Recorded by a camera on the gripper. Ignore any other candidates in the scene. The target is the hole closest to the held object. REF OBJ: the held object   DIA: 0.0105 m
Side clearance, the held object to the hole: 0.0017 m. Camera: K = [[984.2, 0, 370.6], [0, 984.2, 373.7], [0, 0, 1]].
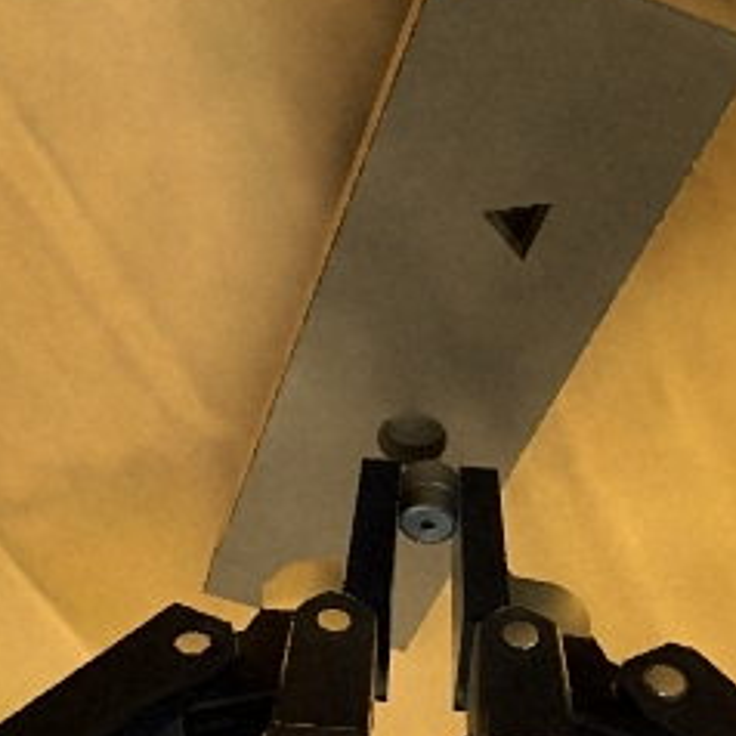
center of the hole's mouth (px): [412, 440]
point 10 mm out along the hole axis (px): [409, 473]

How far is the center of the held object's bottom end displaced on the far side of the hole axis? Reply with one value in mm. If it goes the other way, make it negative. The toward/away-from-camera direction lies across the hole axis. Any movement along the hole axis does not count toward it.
-6.4

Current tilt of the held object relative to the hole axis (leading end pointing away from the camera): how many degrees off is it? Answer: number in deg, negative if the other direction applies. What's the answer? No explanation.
-5

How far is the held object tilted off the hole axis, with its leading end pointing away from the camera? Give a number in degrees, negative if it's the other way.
-5
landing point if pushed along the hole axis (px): [433, 416]
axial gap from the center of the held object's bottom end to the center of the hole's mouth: 18.4 mm
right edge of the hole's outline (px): [447, 442]
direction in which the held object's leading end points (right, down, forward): [0.09, -0.66, 0.75]
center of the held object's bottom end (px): [430, 479]
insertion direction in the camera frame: [0.08, -0.58, 0.81]
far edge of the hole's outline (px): [410, 466]
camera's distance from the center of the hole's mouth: 19.6 cm
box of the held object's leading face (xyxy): [401, 458, 459, 498]
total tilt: 5°
